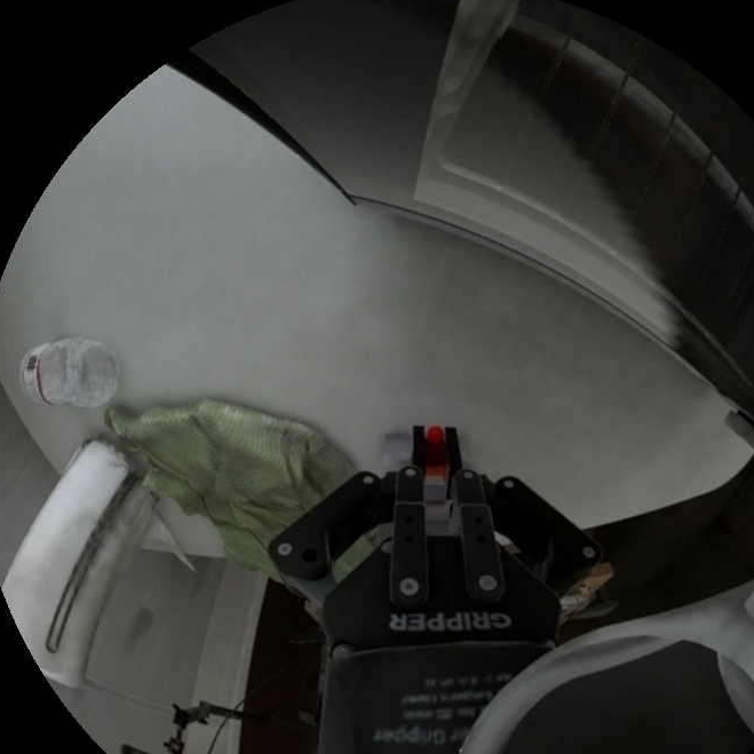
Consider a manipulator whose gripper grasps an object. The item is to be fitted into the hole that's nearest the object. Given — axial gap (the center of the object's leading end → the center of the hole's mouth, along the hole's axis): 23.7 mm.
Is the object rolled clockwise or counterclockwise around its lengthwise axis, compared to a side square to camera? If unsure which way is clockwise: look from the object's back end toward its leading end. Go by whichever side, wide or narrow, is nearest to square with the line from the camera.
counterclockwise
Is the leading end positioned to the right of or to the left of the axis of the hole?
left
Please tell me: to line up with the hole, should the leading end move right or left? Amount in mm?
right, 2.8 mm
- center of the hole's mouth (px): (433, 494)
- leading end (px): (431, 469)
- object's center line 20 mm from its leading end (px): (434, 442)
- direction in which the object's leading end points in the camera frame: [-0.07, 0.82, 0.57]
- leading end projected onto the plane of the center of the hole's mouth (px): (429, 494)
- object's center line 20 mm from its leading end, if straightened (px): (434, 444)
